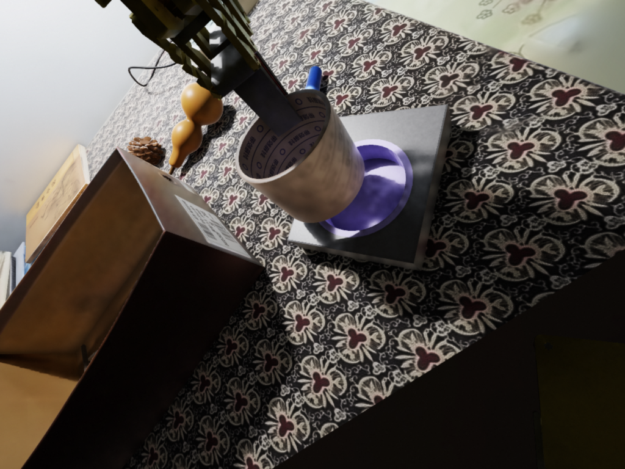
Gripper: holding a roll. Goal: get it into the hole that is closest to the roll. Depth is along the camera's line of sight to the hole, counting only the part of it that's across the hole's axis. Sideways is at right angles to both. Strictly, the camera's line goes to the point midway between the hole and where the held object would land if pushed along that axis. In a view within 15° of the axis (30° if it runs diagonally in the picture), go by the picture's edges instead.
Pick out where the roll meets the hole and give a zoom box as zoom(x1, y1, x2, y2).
zoom(250, 110, 460, 320)
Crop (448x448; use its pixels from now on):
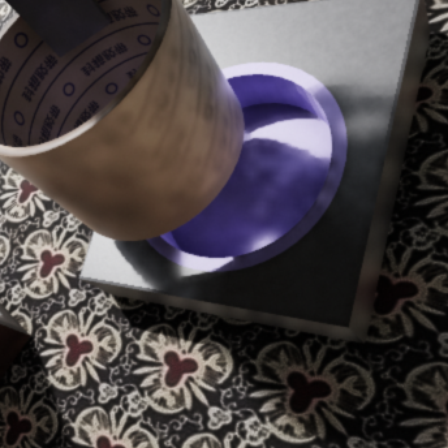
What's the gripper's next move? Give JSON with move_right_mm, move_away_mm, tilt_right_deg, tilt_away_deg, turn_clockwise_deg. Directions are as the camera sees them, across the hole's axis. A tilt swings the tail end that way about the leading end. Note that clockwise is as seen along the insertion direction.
{"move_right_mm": 18.7, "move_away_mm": -19.6, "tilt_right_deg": -3, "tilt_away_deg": -4, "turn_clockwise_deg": 0}
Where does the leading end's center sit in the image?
[151, 152]
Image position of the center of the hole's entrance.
[228, 163]
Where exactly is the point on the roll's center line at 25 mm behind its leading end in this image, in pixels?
[119, 116]
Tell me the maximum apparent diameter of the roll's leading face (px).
198
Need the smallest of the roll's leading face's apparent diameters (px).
142
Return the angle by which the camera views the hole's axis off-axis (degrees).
35
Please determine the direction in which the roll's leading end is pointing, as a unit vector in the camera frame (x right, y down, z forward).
[0.50, 0.39, 0.77]
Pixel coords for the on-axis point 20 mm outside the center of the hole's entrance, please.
[208, 139]
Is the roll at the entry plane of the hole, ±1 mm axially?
no
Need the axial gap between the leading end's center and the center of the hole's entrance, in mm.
15
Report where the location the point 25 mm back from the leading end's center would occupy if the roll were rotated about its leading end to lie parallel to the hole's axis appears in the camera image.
[118, 121]
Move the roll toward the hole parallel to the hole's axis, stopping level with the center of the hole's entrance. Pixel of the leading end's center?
[169, 168]
